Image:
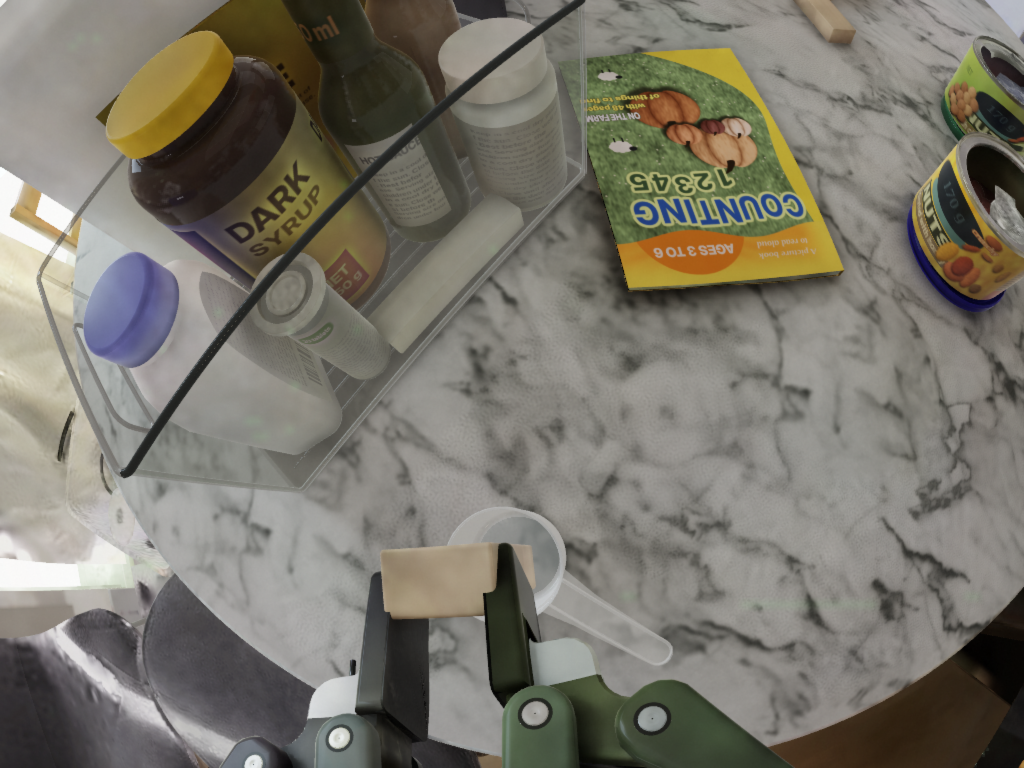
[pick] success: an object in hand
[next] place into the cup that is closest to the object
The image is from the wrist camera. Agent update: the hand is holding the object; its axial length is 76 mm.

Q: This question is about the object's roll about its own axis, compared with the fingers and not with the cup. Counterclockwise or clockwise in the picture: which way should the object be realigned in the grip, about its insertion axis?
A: counterclockwise

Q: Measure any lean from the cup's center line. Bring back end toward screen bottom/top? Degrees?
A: Toward screen bottom, 4°

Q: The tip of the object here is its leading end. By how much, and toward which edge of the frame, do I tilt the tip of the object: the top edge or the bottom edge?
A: 4° toward the top edge

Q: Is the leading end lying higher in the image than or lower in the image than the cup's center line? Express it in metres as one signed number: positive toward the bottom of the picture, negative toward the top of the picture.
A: -0.0007

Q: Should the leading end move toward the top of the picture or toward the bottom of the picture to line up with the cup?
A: Down

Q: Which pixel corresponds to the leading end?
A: [498, 569]

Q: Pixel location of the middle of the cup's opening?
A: [502, 566]

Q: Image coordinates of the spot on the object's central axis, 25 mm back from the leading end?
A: [484, 572]

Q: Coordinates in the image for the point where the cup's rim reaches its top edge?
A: [502, 509]

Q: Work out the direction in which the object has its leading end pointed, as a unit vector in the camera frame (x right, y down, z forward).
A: [0.15, 0.32, 0.94]

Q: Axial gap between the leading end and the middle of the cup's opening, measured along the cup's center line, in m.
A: Can't tell exactly when looking along the axis: about 0.0150 to 0.0360 m. A side view would settle it.

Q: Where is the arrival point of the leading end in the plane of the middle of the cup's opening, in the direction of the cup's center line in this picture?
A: [506, 565]

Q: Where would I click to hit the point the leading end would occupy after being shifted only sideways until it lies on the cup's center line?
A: [494, 571]
